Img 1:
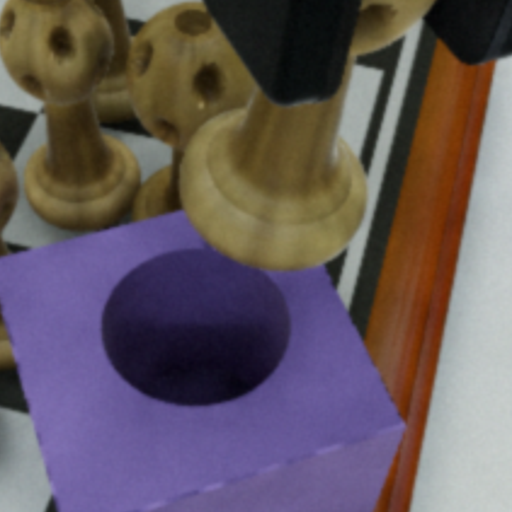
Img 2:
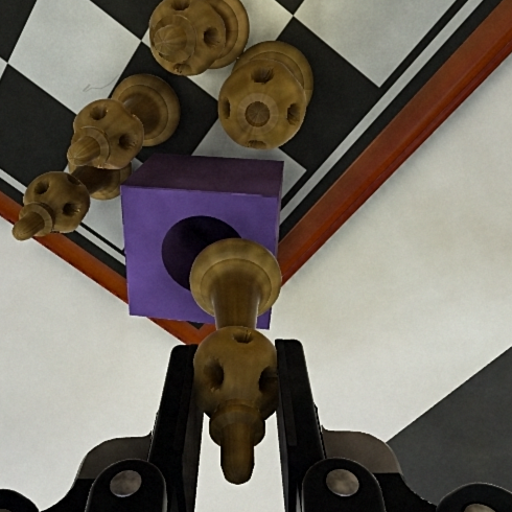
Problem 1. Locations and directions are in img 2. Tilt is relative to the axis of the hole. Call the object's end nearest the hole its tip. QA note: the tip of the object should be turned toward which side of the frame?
Right
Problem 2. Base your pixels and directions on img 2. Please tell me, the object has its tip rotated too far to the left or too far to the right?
Too far to the left.
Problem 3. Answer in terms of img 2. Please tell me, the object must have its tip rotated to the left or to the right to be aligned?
To the right.
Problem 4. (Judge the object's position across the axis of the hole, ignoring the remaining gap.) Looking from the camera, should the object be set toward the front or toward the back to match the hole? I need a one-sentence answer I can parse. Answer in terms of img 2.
It should be set toward the back.
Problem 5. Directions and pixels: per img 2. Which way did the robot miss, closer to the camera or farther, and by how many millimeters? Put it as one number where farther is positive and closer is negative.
-8.1 mm
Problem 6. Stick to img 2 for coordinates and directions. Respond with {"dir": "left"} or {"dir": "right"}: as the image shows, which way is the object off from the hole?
{"dir": "right"}
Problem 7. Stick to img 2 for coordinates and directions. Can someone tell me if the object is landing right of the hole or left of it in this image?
It's landing right of it.
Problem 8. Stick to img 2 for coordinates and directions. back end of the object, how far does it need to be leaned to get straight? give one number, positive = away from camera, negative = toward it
-1.7°
